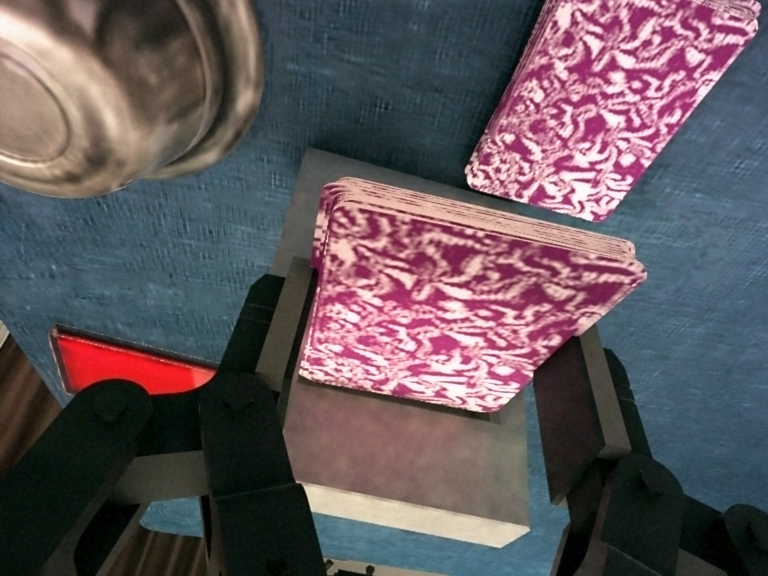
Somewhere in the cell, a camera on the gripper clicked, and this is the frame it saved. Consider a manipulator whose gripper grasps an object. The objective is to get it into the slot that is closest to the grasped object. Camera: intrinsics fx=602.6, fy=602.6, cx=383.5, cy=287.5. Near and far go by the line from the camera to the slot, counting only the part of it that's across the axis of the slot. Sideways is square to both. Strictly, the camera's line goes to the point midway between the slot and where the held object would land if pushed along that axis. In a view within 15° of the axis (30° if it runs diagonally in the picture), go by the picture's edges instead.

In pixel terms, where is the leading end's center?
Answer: (393, 387)
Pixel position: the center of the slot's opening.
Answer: (391, 388)
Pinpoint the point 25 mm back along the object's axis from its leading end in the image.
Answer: (412, 356)
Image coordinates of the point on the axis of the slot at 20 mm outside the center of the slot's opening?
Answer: (410, 356)
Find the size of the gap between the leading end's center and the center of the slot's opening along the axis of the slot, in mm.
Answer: 1.6
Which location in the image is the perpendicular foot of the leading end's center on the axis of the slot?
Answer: (392, 385)
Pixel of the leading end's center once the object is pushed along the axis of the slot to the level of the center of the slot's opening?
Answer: (392, 389)
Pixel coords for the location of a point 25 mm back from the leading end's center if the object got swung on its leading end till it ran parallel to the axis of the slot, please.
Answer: (418, 346)
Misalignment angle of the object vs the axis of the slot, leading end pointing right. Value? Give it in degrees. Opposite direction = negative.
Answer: 0
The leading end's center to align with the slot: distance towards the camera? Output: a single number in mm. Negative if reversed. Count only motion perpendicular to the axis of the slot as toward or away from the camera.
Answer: -0.3
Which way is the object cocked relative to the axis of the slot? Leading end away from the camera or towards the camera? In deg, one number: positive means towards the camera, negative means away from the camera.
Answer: -9
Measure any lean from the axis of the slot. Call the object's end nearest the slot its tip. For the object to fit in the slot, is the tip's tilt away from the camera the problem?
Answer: Yes
